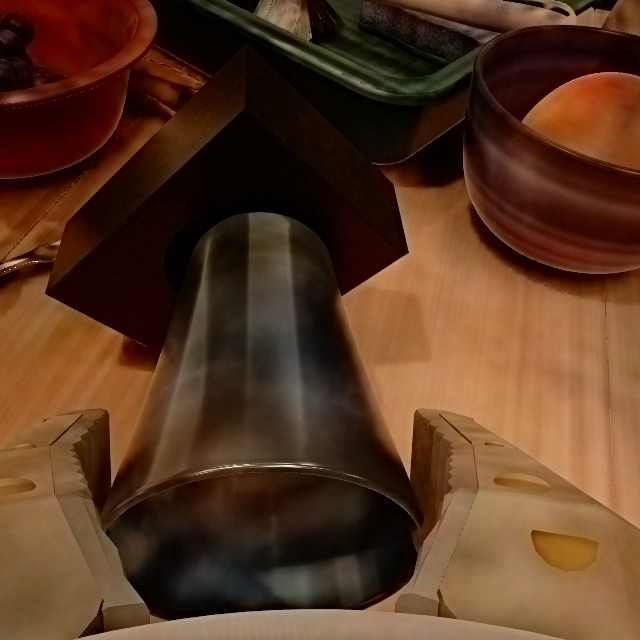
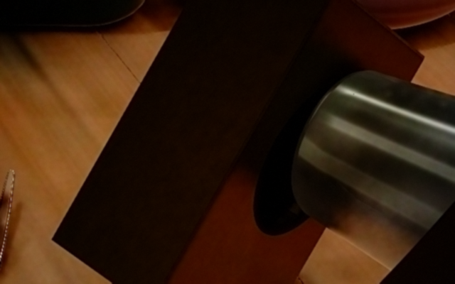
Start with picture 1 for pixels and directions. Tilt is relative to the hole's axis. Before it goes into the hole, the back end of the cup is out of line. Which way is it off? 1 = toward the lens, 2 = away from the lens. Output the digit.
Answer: 1
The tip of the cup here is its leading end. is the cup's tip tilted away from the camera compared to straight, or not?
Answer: yes
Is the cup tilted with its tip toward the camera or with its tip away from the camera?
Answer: It's tilted 6.1° with its tip away from the camera.
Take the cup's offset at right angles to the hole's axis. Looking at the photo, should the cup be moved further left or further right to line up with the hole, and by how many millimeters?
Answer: Further left, 7 mm
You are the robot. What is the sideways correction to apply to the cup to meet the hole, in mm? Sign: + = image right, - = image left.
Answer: -7 mm
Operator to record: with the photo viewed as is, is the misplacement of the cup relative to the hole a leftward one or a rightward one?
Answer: Rightward
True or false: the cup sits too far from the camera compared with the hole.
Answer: False
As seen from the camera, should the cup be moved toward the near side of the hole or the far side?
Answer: far
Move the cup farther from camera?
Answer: Yes
